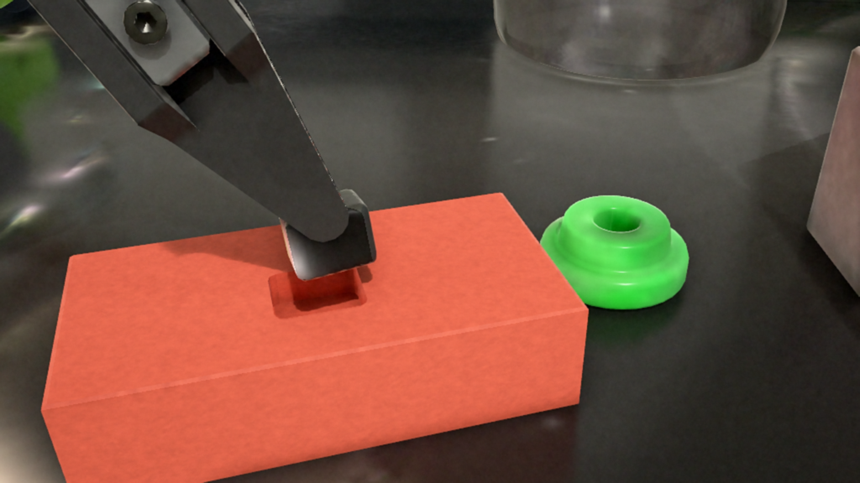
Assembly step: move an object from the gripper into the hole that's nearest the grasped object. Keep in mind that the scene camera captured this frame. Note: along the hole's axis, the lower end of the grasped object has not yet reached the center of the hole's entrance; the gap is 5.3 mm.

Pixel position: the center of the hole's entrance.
(316, 289)
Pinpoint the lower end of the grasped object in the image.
(333, 263)
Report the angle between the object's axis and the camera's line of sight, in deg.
68.1
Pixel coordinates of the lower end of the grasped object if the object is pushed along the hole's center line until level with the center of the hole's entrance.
(336, 288)
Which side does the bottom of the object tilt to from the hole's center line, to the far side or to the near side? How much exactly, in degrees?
10.8° to the near side
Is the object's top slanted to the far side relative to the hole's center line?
Yes
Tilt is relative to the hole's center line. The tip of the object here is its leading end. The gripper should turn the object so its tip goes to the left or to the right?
So the tip goes to the left.
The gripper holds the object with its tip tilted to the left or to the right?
The tip is tilted to the right.
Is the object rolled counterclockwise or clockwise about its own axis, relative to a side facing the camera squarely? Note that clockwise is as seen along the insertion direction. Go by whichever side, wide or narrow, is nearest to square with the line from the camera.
Counterclockwise
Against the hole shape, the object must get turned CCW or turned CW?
CW
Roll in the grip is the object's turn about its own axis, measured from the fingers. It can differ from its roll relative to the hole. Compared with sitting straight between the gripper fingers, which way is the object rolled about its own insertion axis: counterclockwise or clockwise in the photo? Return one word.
counterclockwise
